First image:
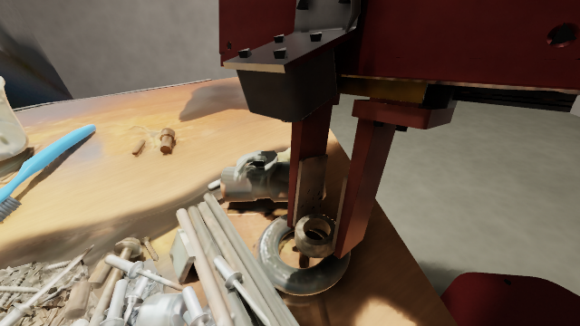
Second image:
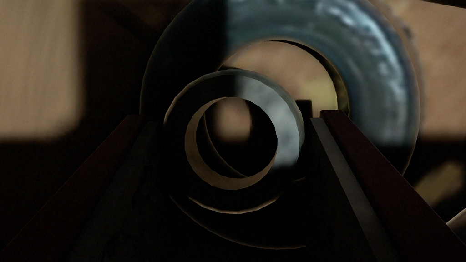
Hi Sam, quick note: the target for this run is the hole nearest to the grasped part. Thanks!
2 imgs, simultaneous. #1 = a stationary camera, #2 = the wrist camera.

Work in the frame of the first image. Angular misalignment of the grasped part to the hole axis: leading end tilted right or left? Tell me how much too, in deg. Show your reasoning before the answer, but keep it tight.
Leading end at (316,239)
10 mm back along its center line: (316,226)
If it were straight, that would be at (315,226)
The difference has a component of 1.2 px right
At about 1.98 px/mm, that's 1.2 / 1.98 = 0.6 mm
Its rear end leans asin(0.6 / 10) = 3° that way, so its leading end points left
Answer: left, 3°
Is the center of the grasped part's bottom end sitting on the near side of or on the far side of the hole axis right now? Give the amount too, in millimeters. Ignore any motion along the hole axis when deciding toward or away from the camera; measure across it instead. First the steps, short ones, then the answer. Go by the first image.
Leading end at (316,239), hole at (301,241)
Gap along the axis ≈ 3.8 mm
Pushed straight in, it lands at (316,243)
Its miss has a component of 2.5 px to the near side
Scale that way ≈ 1.56 px/mm
Offset = 2.5 / 1.56 = 1.6 mm
Answer: near side, 1.6 mm
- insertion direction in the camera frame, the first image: [0.09, 0.82, 0.57]
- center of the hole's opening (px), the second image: (276,112)
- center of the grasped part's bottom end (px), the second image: (236,137)
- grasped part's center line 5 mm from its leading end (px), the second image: (233,141)
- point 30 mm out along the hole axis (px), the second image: (283,113)
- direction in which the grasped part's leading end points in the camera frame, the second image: [0.12, -0.09, 0.99]
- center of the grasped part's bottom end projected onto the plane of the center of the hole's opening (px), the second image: (238,136)
